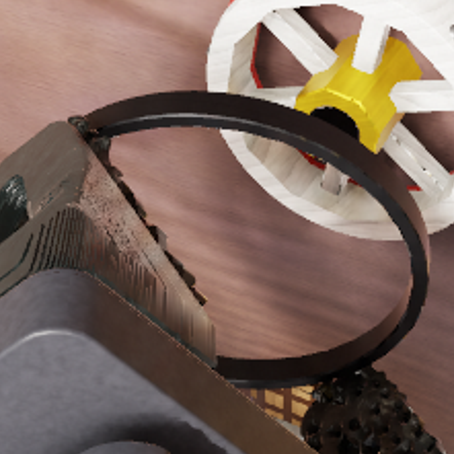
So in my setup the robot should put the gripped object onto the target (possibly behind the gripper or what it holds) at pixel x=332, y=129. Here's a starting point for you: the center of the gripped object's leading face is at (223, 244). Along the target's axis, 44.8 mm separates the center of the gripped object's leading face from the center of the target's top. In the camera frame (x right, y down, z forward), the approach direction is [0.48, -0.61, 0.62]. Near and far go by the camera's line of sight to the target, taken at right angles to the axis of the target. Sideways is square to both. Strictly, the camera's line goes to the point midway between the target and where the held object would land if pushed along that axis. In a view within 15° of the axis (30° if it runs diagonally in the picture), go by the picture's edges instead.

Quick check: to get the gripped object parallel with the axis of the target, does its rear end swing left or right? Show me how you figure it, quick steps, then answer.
Leading end at (223, 244)
10 mm back along its center line: (214, 288)
If it were straight, that would be at (196, 281)
The difference has a component of 18.6 px right
At about 5.82 px/mm, that's 18.6 / 5.82 = 3.2 mm
Its rear end leans asin(3.2 / 10) = 19° that way, so its leading end points left
Final answer: left

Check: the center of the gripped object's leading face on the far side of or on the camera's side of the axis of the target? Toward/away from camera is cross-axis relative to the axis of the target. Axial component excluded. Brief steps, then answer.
Leading end at (223, 244), target at (332, 129)
Gap along the axis ≈ 44.8 mm
Pushed straight on, it lands at (328, 107)
Its miss has a component of 15.8 px towards the camera
Scale that way ≈ 3.6 px/mm
Offset = 15.8 / 3.6 = 4.4 mm
Final answer: camera's side

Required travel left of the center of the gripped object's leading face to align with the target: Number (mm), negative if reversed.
-3.4
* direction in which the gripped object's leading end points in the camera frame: [0.17, -0.73, 0.66]
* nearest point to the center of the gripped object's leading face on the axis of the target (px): (230, 268)
